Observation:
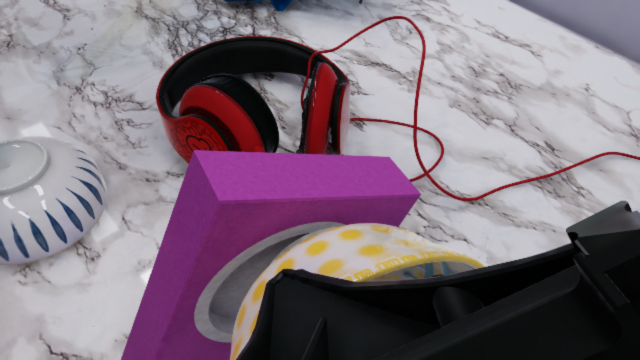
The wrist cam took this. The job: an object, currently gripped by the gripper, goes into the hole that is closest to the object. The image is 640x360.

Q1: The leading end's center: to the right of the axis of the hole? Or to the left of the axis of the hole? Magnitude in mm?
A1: 18.0 mm right

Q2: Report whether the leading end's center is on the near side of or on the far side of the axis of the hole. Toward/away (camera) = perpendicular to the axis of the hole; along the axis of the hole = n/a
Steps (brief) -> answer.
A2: Leading end at (315, 267), hole at (283, 286)
Gap along the axis ≈ 5.3 mm
Pushed straight in, it lands at (310, 259)
Its miss has a component of 10.0 px to the near side
Scale that way ≈ 0.99 px/mm
Offset = 10.0 / 0.99 = 10.1 mm
Answer: Near side

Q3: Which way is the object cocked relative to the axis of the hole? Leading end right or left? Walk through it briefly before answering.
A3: Leading end at (315, 267)
10 mm back along its center line: (324, 283)
If it were straight, that would be at (325, 283)
The difference has a component of 0.8 px left
At about 2.15 px/mm, that's 0.8 / 2.15 = 0.4 mm
Its tail end leans asin(0.4 / 10) = 2° that way, so its leading end points right
Answer: Right

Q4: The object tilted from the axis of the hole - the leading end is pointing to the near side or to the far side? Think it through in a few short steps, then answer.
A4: If it were straight, the object would be seen about 62° from end-on
It's seen about 56° from end-on
Its tail end leans 62 - 56 = 6° to the near side, so its leading end points to the far side
Answer: Far side
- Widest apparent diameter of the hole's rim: 158 px
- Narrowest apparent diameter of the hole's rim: 75 px
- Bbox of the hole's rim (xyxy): [208, 232, 350, 334]
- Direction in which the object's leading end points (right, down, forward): [-0.41, -0.62, 0.67]
